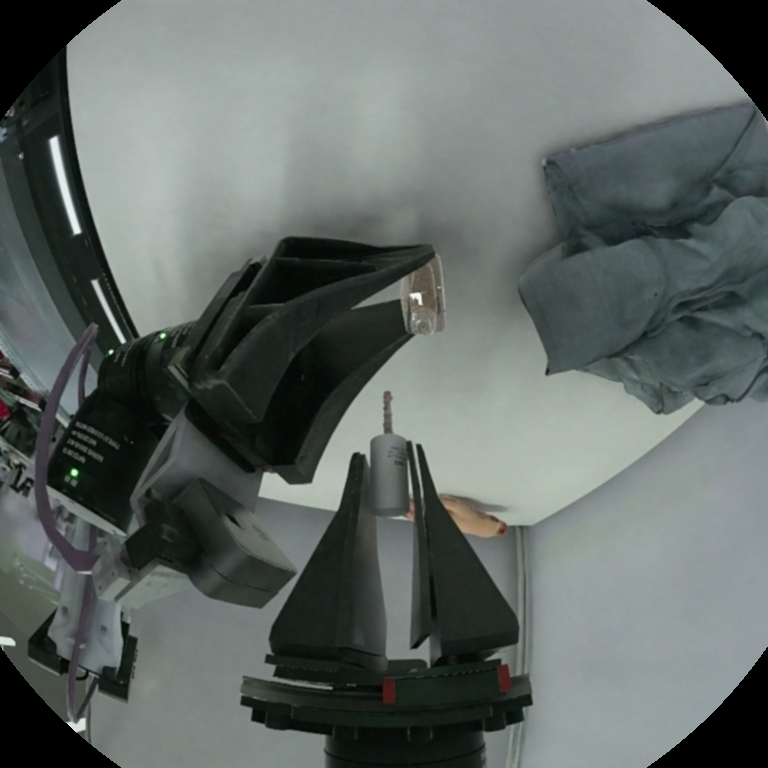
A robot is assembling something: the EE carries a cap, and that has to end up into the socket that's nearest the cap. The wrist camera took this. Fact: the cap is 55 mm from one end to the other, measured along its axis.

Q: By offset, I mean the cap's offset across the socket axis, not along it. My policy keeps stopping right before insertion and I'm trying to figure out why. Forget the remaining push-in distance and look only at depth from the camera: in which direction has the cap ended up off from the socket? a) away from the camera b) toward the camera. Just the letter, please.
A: a
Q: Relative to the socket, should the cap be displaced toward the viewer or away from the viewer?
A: Toward the viewer
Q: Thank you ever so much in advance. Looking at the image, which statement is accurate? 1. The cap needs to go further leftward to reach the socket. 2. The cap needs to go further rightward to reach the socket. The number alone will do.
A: 2
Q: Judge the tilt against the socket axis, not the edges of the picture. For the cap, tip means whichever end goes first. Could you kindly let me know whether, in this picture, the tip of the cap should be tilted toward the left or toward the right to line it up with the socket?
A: The tip should be tilted toward the right.
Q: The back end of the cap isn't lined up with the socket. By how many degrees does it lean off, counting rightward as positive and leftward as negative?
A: +5°
